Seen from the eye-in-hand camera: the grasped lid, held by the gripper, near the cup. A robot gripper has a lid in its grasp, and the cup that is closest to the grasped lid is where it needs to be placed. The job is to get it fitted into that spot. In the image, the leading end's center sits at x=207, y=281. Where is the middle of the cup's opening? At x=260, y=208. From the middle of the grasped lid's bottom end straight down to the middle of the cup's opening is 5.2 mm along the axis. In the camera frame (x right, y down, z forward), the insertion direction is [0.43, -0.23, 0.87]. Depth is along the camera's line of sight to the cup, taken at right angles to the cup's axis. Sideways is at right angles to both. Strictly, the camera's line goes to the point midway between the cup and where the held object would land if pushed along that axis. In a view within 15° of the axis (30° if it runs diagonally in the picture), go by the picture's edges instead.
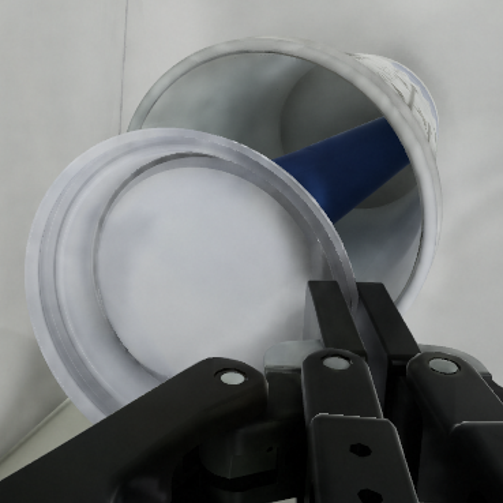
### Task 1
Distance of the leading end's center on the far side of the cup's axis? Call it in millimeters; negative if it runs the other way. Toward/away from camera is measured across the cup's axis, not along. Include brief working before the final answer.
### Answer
Leading end at x=207, y=281, cup at x=260, y=208
Gap along the axis ≈ 5.2 mm
Pushed straight in, it lands at x=214, y=274
Its miss has a component of 77.7 px farther from the camera
Scale that way ≈ 3.15 px/mm
Offset = 77.7 / 3.15 = 24.7 mm
=> +24.7
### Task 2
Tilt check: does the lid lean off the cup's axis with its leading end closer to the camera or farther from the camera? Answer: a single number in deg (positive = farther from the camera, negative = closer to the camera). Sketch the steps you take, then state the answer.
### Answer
If it were straight, the lid would be seen about 34° from end-on
It's seen about 30° from end-on
Its rear end leans 34 - 30 = 4° closer to the camera, so its leading end points farther from the camera
=> +4
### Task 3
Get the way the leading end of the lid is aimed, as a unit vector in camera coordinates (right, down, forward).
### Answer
[0.38, -0.19, 0.91]
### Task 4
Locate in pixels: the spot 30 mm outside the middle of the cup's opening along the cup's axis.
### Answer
x=214, y=244
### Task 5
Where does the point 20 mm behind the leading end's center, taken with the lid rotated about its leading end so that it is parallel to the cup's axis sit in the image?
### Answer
x=173, y=310
